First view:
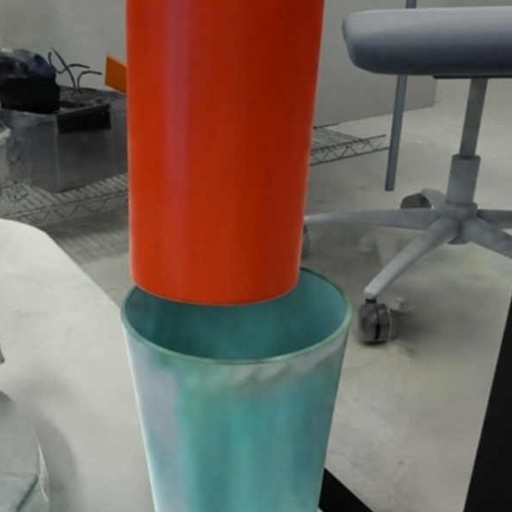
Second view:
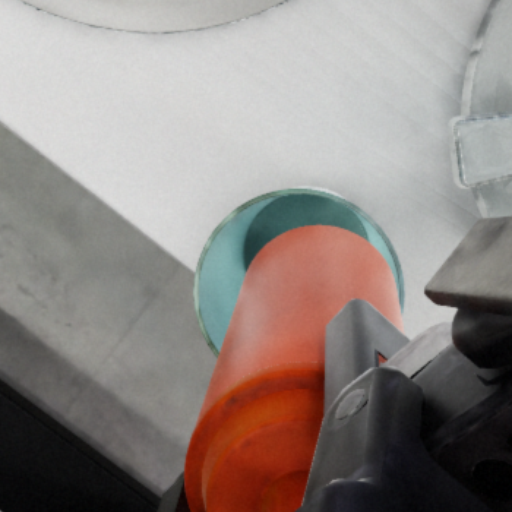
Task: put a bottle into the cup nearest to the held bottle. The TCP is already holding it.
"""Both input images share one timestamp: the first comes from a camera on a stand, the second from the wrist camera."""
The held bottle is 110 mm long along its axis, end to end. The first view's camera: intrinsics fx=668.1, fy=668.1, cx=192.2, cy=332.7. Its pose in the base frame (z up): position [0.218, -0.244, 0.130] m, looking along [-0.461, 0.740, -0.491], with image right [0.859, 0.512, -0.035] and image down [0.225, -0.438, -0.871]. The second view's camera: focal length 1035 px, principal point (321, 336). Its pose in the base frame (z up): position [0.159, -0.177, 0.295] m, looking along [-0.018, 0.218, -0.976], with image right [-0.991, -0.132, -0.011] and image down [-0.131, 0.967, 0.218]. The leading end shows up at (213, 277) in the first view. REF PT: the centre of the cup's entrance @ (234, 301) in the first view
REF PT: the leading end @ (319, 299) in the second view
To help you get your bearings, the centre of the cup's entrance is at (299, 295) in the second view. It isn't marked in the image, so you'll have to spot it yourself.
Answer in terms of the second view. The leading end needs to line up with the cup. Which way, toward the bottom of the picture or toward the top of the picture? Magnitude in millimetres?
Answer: 0 mm
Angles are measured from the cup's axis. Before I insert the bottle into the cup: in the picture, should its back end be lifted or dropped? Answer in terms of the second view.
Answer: Lifted
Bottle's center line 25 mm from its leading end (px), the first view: (218, 152)
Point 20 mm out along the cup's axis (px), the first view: (234, 207)
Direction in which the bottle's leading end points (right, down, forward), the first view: [-0.02, 0.92, 0.39]
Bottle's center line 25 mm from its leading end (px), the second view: (316, 339)
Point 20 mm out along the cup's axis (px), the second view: (295, 313)
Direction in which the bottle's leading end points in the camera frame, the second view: [0.02, -0.34, 0.94]
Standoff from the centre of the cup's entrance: 5 mm
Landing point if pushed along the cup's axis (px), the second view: (319, 295)
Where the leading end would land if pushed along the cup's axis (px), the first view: (214, 298)
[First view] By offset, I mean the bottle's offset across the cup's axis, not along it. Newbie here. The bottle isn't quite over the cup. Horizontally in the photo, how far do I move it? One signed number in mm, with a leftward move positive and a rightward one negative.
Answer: -4 mm
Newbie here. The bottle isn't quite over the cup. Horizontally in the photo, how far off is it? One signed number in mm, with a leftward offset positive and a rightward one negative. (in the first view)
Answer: +4 mm
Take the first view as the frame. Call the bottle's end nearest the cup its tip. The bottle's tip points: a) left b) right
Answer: a
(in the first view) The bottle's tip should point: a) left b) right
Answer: b
